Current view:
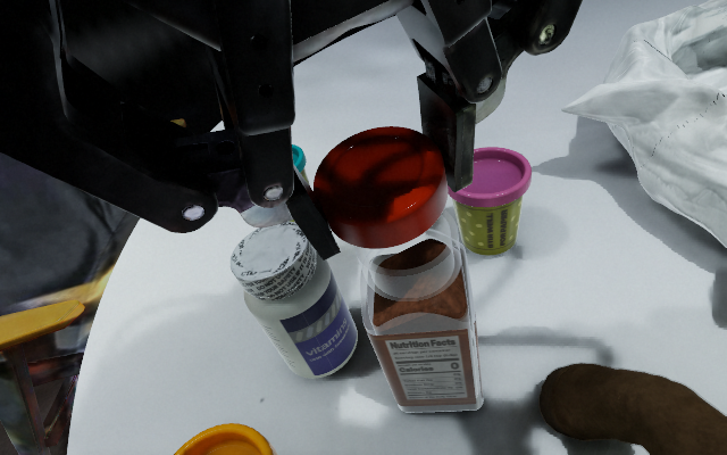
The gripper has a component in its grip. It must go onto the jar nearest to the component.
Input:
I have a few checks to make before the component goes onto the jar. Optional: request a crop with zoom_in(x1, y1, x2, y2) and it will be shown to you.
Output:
zoom_in(280, 120, 490, 330)
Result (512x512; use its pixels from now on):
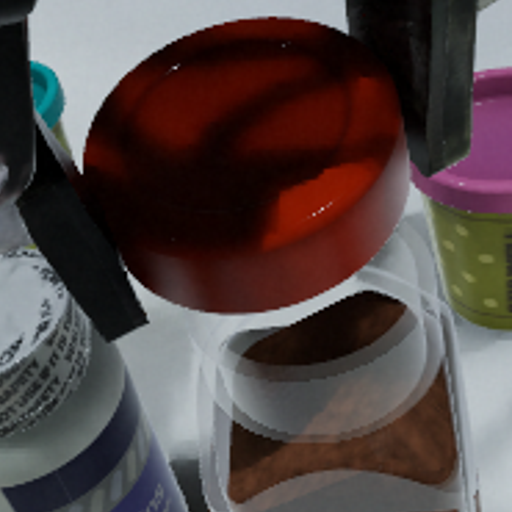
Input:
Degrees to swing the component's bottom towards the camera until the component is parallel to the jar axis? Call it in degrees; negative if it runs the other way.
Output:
10
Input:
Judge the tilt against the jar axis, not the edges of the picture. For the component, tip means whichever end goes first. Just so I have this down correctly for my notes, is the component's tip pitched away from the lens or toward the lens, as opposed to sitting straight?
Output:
Away
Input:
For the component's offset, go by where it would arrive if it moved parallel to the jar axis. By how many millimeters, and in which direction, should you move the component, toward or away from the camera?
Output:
5.9 mm toward the camera
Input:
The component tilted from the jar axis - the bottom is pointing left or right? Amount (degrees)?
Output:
Right, 2 degrees
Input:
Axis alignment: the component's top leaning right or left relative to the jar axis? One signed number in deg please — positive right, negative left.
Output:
-2
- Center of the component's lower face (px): [255, 188]
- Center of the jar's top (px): [304, 280]
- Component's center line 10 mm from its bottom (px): [240, 140]
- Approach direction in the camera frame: [0.23, 0.72, 0.66]
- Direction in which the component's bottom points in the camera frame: [0.24, 0.59, 0.77]
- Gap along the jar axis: 14.5 mm
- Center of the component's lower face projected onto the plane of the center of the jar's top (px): [274, 260]
